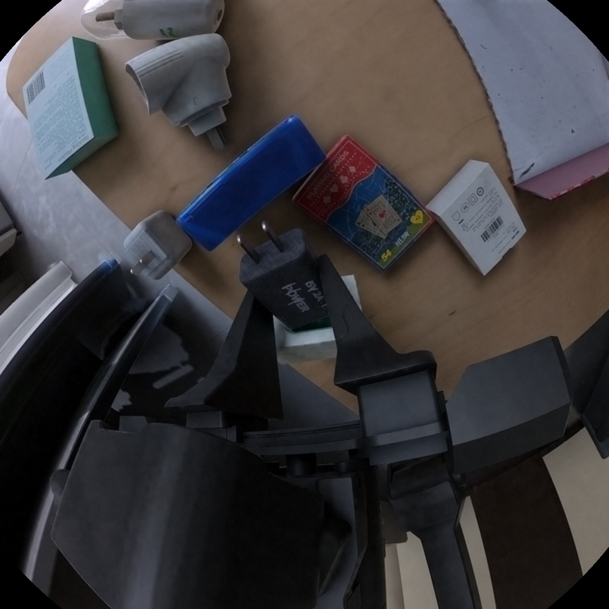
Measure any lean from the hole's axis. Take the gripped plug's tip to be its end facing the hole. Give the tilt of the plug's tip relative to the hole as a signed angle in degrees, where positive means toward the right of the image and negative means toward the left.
+13.9°
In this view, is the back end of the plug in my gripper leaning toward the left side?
Yes
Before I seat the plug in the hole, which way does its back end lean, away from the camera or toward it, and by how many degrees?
Away from the camera, by 14.3 degrees.
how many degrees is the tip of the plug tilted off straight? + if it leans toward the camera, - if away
+14.3°
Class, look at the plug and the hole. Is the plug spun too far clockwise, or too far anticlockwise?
anticlockwise
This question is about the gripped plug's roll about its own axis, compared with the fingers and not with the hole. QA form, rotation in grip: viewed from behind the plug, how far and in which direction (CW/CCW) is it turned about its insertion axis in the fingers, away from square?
5.0° CCW
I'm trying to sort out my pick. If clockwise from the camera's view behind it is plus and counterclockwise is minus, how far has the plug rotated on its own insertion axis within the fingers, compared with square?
-5.0°
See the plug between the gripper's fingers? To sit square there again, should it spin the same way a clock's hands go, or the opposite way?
It should spin the same way as a clock's hands, by 5.0°.
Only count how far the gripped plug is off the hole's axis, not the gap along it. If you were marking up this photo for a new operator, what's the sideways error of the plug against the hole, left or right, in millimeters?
Left, 2 mm
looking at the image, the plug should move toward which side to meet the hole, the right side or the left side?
the right side
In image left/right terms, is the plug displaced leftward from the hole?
Yes
